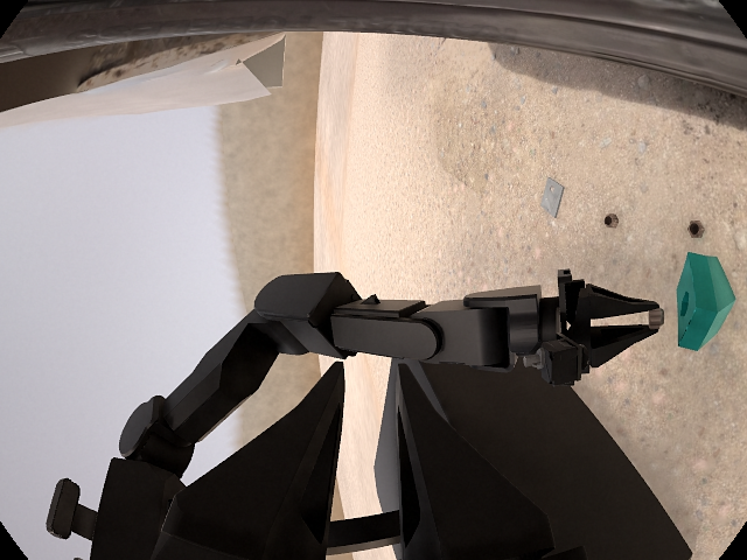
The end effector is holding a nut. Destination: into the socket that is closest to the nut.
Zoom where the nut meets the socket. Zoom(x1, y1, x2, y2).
zoom(600, 260, 720, 380)
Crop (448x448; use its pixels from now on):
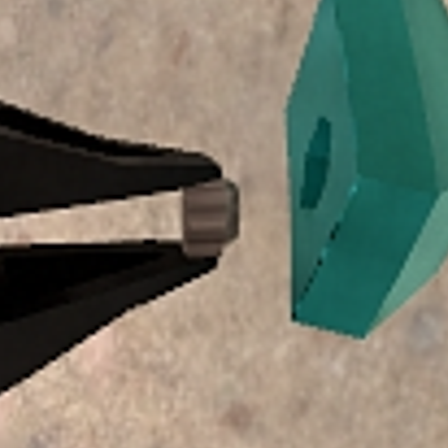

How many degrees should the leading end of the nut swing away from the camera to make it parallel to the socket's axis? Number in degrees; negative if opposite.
+5

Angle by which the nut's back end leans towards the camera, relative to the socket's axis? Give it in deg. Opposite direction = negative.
-5

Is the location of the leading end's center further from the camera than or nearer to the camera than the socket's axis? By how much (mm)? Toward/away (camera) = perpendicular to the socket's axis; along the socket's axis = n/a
Can't tell exactly from this view: somewhere between 6 mm nearer and 13 mm further. I'd look again from closer, or from another side.

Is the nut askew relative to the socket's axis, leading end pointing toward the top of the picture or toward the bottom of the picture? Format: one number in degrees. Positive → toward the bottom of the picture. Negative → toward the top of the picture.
-14

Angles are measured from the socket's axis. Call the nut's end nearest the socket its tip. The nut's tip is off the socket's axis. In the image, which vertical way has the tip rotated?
Up

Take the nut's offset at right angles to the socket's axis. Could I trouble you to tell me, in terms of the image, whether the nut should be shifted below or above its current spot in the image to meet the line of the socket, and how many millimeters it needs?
Above, 15 mm

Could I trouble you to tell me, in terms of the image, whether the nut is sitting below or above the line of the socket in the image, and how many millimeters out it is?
Below, 15 mm
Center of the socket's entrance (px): x=316, y=167
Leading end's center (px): x=237, y=211
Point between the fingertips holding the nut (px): x=215, y=210
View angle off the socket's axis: 74 deg
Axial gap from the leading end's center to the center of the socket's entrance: 20 mm
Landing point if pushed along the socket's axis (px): x=302, y=227
